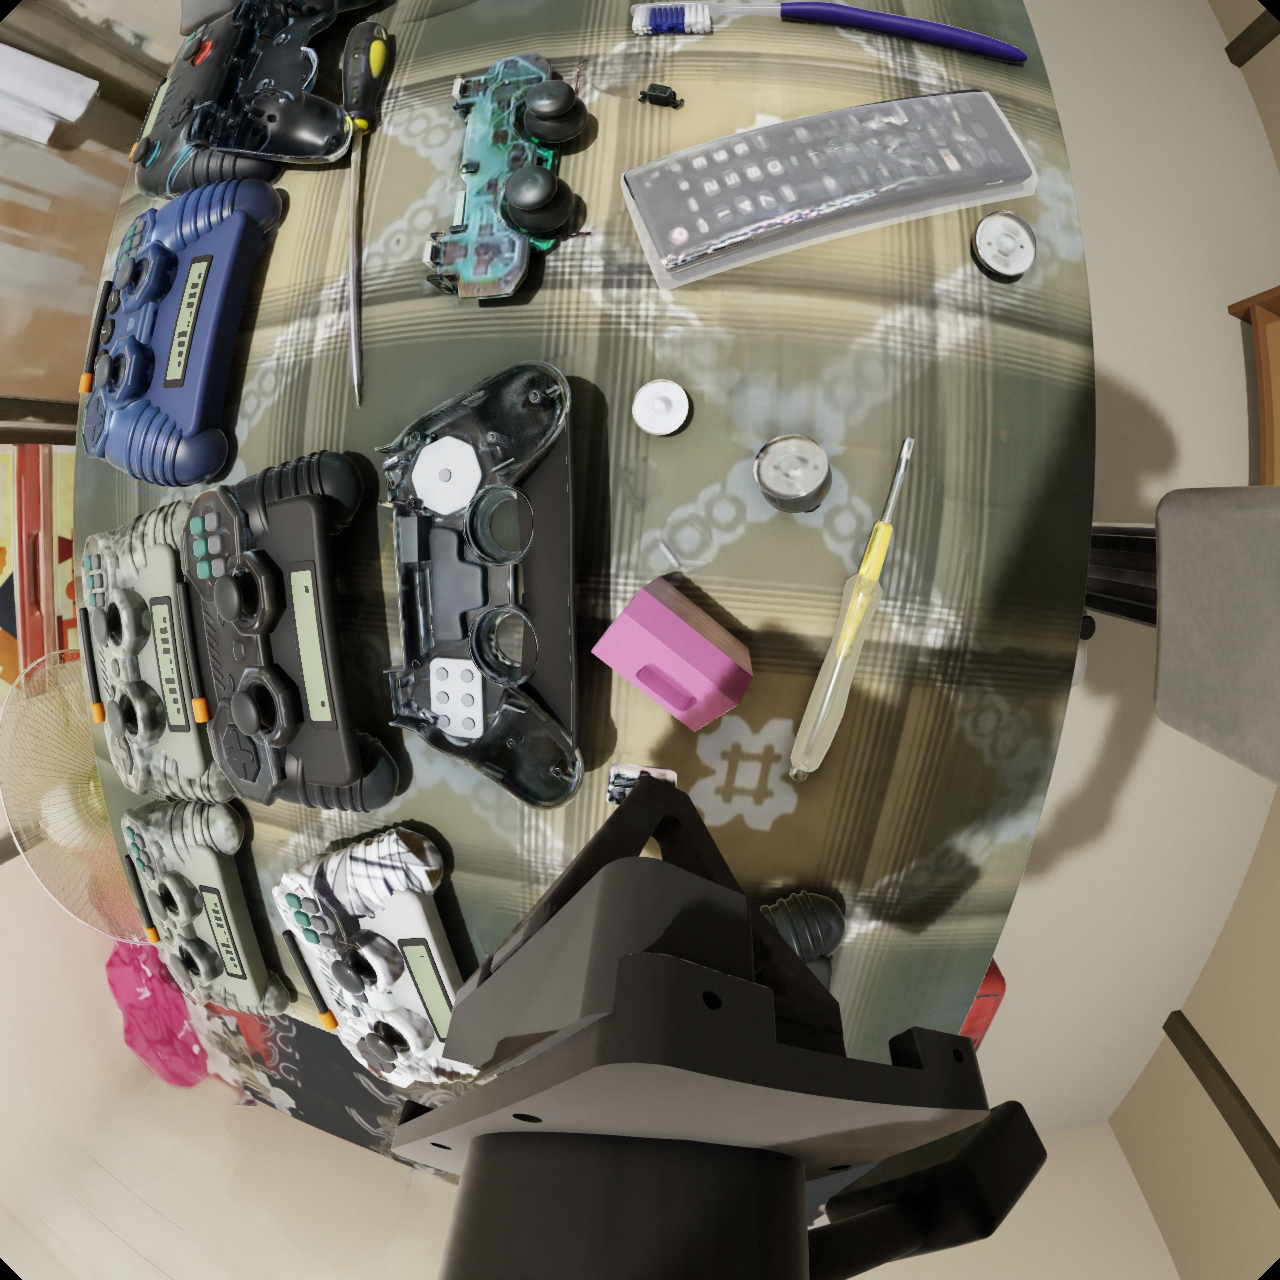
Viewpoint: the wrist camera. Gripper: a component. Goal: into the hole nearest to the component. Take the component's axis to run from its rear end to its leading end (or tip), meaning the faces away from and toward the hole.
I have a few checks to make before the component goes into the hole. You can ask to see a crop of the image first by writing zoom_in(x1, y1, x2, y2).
zoom_in(580, 590, 830, 840)
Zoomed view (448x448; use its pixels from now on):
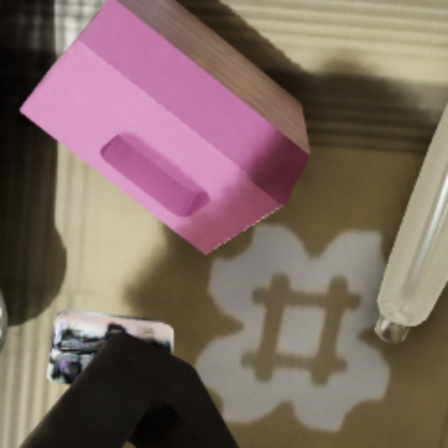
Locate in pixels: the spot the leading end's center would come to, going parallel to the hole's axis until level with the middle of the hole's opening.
(194, 193)
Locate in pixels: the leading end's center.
(111, 333)
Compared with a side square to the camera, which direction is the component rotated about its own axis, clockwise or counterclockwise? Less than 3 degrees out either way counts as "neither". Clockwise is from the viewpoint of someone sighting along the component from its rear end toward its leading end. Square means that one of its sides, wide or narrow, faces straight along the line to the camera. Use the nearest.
clockwise
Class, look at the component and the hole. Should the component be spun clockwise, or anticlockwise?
clockwise
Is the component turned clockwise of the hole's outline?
No.
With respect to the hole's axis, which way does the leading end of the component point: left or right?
left
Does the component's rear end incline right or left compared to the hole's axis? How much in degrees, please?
right, 23 degrees
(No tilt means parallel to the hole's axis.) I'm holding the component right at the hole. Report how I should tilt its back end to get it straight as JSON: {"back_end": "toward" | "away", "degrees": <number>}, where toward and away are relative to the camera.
{"back_end": "away", "degrees": 15}
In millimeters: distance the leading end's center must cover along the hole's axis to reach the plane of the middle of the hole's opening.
31 mm
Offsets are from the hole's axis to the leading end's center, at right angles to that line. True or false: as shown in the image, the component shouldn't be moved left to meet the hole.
False
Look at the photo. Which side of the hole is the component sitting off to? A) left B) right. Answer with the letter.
B
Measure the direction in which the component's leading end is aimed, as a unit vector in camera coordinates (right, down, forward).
[0.03, -0.67, 0.74]
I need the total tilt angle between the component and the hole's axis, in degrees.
27 degrees
